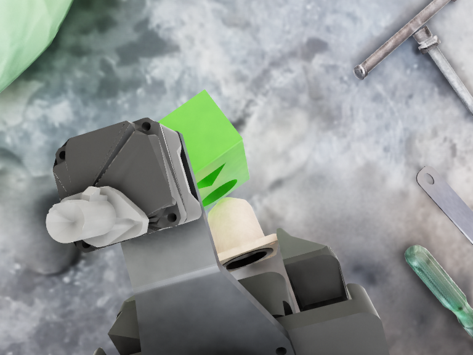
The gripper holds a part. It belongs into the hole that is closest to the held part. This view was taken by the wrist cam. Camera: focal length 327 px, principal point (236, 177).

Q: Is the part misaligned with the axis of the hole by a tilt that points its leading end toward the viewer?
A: No
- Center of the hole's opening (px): (218, 193)
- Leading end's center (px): (224, 200)
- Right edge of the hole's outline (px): (237, 180)
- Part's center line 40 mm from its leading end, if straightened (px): (260, 250)
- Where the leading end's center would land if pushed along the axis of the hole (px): (217, 190)
